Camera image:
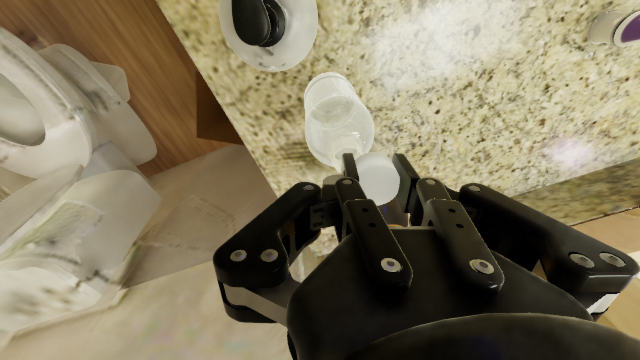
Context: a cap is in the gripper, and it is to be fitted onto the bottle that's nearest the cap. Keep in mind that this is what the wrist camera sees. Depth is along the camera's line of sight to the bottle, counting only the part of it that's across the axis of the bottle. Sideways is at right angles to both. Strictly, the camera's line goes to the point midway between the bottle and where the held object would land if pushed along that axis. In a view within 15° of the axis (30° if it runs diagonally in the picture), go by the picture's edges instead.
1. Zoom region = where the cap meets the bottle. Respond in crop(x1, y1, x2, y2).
crop(300, 100, 410, 210)
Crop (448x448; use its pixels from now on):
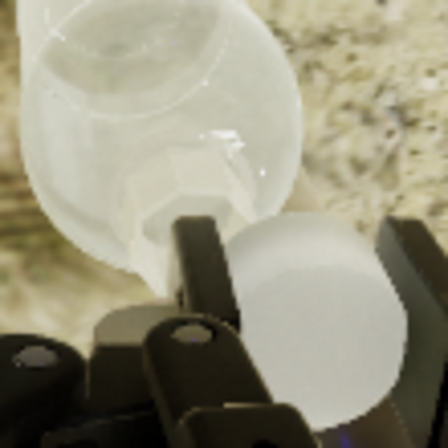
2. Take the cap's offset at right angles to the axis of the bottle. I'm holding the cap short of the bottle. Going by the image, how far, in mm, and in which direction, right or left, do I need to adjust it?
12.1 mm, left
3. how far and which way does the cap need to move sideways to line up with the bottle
12.1 mm left
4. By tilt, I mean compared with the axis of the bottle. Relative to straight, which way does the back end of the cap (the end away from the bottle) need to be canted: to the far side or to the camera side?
Far side
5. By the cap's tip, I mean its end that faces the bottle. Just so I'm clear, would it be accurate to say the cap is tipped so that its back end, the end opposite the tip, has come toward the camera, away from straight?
Yes
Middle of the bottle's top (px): (194, 245)
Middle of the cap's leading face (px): (291, 295)
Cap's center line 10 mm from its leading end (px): (302, 325)
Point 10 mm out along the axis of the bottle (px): (203, 274)
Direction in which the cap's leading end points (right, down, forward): [0.00, -0.48, 0.88]
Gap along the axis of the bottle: 18.9 mm
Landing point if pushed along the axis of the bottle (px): (266, 238)
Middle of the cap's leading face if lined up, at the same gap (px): (212, 302)
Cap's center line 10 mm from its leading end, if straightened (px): (306, 329)
